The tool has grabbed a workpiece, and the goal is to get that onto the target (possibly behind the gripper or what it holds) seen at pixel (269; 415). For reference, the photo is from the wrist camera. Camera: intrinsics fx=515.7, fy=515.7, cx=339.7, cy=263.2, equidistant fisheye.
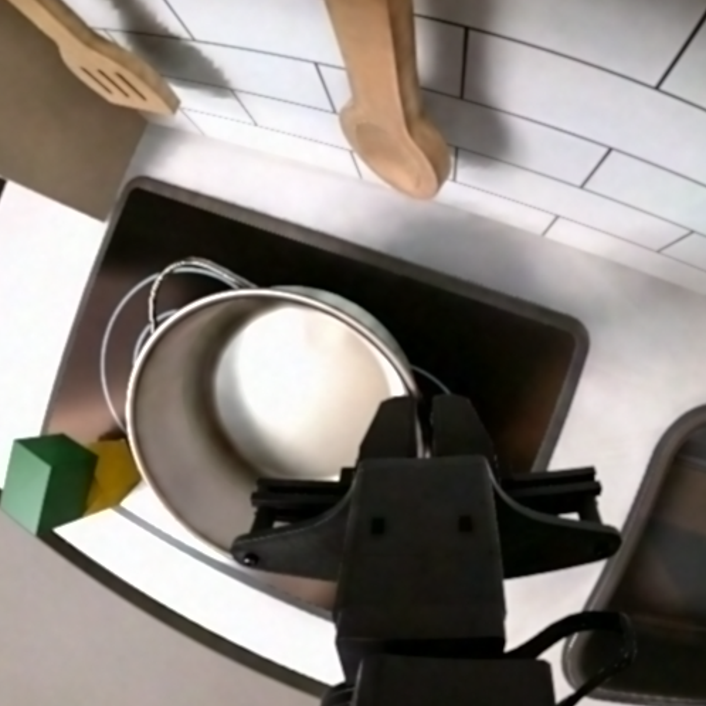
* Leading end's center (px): (300, 399)
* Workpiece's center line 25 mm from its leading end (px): (286, 421)
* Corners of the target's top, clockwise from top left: (132, 184), (579, 335), (445, 652), (41, 452)
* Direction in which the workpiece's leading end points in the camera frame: [0.16, -0.11, 0.98]
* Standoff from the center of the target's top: 18.3 mm
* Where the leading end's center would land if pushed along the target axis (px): (309, 397)
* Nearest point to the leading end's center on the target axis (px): (256, 419)
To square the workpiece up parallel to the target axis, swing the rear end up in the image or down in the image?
Up
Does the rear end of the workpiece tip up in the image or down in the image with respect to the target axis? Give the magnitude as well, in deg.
Down, 16°
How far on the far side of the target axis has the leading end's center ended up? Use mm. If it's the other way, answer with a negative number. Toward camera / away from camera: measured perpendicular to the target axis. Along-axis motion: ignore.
-23.0
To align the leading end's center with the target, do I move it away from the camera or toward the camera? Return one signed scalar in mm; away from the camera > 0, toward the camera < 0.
23.0
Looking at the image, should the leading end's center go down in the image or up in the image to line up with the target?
Down
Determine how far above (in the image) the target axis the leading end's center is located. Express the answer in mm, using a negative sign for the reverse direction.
3.1
